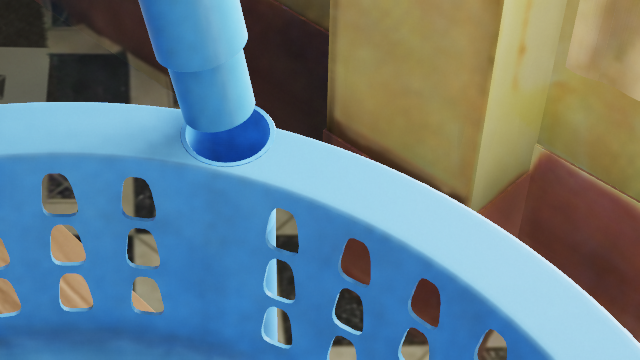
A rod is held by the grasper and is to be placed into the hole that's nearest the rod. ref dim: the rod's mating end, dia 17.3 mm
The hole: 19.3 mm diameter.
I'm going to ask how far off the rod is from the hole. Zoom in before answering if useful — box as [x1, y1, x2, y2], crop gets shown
[100, 40, 320, 260]
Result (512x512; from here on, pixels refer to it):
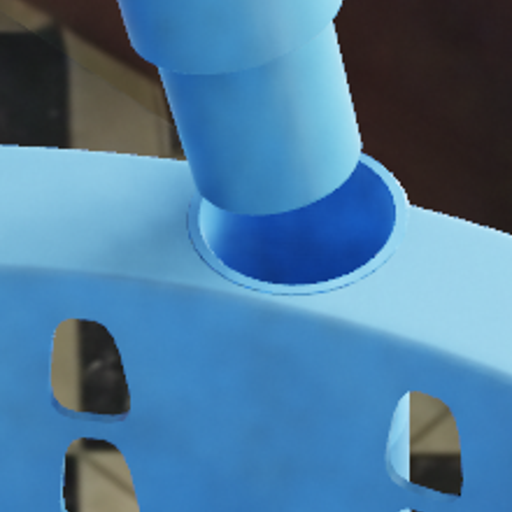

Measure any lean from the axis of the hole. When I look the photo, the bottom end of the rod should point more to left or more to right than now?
left

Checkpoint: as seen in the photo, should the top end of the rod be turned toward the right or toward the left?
right

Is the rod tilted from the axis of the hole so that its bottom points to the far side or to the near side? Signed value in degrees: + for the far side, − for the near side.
-10

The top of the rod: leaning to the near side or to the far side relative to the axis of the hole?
far side

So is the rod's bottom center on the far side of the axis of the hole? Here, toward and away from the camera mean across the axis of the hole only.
yes

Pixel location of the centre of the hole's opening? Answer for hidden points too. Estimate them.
(297, 214)

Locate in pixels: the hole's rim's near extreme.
(302, 283)

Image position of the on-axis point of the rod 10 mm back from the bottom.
(256, 83)

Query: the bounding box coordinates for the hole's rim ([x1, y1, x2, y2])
[201, 148, 393, 283]

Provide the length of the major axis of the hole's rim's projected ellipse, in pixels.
191

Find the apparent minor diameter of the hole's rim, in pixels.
134

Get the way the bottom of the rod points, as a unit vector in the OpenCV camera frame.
[0.17, 0.77, 0.61]

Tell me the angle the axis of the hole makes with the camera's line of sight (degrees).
45

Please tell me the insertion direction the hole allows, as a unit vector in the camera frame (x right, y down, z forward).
[-0.02, 0.68, 0.73]

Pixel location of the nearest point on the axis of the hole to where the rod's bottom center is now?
(295, 176)

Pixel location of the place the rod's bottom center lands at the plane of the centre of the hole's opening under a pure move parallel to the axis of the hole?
(281, 204)

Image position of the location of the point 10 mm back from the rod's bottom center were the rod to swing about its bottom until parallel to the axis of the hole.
(274, 92)
